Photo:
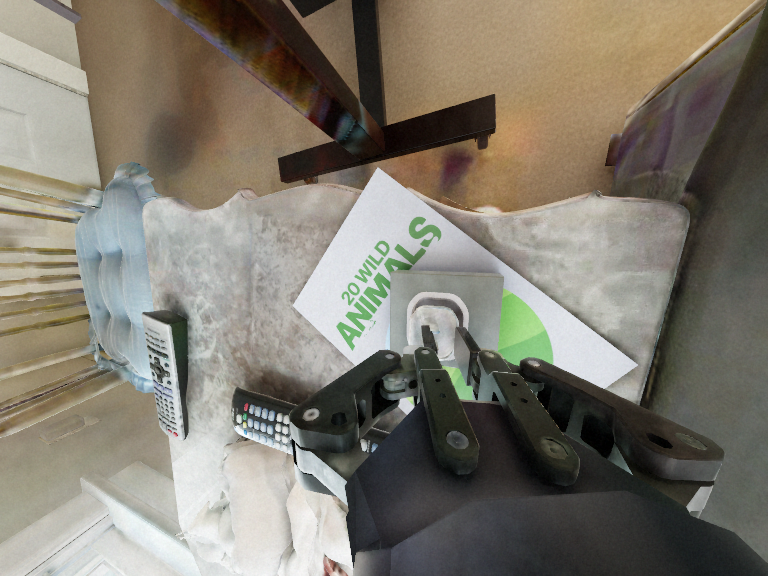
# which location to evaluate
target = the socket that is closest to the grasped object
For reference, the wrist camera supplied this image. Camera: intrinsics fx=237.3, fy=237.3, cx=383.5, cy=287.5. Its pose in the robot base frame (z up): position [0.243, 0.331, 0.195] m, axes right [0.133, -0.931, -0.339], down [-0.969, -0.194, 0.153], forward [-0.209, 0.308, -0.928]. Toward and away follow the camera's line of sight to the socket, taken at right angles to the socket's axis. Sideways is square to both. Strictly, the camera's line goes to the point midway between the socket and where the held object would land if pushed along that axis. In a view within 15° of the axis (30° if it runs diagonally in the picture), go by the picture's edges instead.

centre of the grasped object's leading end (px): (432, 332)
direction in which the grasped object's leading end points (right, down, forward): [0.12, -0.19, 0.98]
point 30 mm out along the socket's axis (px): (429, 341)
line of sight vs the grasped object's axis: 22°
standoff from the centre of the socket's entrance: 4.5 mm
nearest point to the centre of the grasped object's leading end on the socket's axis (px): (435, 328)
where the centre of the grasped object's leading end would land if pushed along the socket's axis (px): (433, 330)

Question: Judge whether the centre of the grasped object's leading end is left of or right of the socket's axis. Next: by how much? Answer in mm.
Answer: left, 0.4 mm

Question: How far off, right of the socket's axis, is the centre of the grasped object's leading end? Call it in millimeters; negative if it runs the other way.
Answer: -0.4

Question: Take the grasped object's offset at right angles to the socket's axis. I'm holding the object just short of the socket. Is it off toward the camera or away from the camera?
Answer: It's off away from the camera.

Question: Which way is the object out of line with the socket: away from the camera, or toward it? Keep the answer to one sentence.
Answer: It is out of line away from the camera.

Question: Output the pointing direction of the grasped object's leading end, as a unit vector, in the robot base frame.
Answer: [-0.01, 0.22, -0.97]

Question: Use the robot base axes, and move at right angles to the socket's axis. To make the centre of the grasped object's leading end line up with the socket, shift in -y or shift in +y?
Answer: -y

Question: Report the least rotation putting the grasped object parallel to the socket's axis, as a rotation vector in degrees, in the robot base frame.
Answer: [-13, 0, 0]

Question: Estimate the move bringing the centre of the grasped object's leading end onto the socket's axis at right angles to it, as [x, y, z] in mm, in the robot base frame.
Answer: [3.4, -1.1, 0.0]

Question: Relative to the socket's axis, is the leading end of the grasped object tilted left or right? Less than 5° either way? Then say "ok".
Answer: left

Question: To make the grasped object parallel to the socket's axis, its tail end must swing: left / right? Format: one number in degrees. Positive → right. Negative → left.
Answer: -13
